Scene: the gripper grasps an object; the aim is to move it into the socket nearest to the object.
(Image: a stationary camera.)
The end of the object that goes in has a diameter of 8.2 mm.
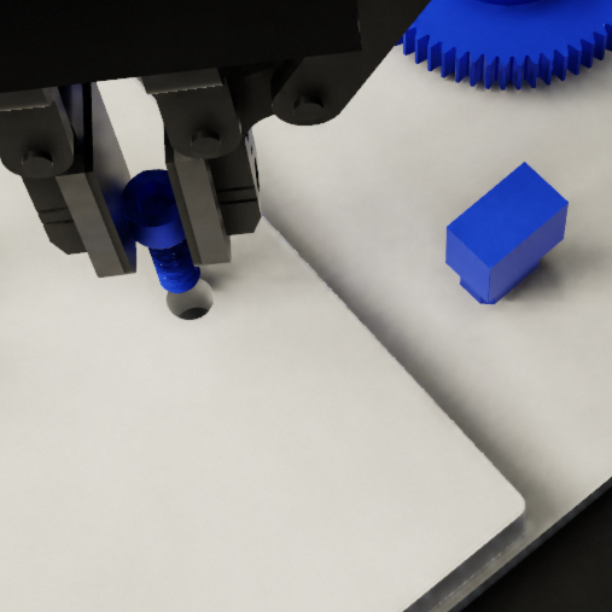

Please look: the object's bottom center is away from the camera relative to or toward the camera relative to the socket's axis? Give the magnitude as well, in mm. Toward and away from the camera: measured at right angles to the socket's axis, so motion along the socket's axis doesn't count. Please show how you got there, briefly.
Bottom at x=179, y=275, socket at x=190, y=298
Gap along the axis ≈ 3.2 mm
Pushed straight in, it lands at x=181, y=282
Its miss has a component of 17.3 px away from the camera
Scale that way ≈ 4.61 px/mm
Offset = 17.3 / 4.61 = 3.8 mm
Final answer: Away, 3.8 mm
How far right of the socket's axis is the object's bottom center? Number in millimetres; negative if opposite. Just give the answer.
-1.0
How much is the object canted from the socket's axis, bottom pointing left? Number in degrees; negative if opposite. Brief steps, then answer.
Bottom at x=179, y=275
20 mm back along its center line: x=162, y=221
If it were straight, that would be at x=169, y=228
The difference has a component of 5.1 px left
At about 5.41 px/mm, that's 5.1 / 5.41 = 0.9 mm
Its back end leans asin(0.9 / 20) = 3° that way, so its bottom points right
Final answer: -3
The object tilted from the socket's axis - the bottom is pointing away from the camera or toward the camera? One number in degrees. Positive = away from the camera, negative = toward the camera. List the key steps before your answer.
If it were straight, the object would be seen about 26° from end-on
It's seen about 32° from end-on
Its back end leans 32 - 26 = 6° away from the camera, so its bottom points toward the camera
Final answer: -6
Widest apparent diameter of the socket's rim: 46 px
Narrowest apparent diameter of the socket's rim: 41 px
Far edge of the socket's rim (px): x=185, y=277
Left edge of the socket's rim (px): x=167, y=303
